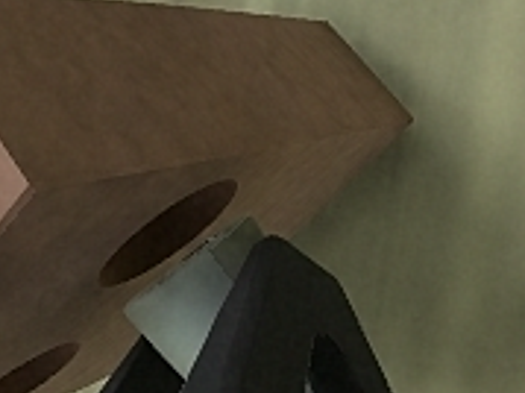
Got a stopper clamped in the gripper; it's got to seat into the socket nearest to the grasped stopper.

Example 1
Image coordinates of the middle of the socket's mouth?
[169, 234]

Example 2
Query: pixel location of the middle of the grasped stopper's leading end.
[184, 259]

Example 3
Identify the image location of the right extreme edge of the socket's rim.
[237, 183]

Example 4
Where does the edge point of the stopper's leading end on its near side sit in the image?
[186, 262]

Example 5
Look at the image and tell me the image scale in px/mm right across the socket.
7.2

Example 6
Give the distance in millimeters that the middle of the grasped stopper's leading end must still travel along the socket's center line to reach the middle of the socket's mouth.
5 mm

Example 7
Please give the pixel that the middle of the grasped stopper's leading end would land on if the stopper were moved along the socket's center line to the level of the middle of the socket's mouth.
[164, 233]

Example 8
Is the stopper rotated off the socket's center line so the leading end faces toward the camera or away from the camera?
Toward
